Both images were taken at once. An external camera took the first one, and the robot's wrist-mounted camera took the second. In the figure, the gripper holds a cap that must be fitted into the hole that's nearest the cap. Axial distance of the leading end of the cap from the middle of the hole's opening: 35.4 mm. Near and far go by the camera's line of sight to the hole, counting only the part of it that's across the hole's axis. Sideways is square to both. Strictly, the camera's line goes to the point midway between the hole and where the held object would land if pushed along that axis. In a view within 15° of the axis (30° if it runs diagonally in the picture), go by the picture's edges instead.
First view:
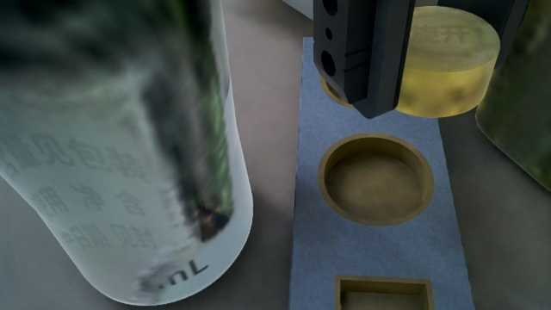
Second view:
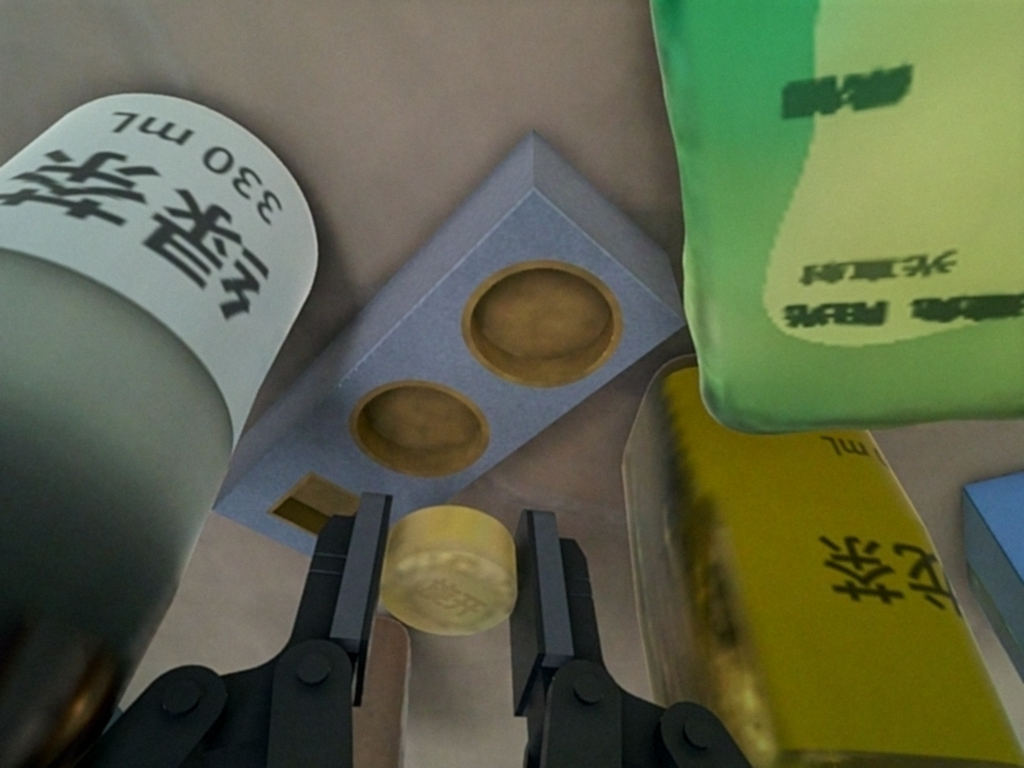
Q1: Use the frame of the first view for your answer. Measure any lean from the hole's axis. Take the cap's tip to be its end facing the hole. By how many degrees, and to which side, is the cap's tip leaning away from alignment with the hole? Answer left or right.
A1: 2.8 degrees, right

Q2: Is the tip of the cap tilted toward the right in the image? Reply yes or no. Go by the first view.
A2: yes

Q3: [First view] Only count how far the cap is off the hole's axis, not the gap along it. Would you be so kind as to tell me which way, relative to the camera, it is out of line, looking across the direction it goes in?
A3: Away from the camera

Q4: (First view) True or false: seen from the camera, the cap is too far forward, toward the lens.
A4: False

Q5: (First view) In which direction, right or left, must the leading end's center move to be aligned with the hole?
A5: Left

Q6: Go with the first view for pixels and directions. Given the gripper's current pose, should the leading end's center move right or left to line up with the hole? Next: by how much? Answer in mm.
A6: 7 mm left

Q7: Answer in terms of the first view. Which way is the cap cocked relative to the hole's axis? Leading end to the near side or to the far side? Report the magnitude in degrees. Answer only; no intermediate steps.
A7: 3.4 degrees to the near side
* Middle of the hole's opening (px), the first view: (375, 176)
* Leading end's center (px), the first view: (426, 82)
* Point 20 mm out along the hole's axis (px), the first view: (384, 136)
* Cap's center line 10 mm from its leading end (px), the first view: (433, 51)
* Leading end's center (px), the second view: (450, 546)
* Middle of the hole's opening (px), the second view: (419, 432)
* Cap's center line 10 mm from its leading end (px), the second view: (447, 582)
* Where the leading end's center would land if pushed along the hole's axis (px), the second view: (461, 436)
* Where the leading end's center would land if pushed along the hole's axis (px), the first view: (402, 161)
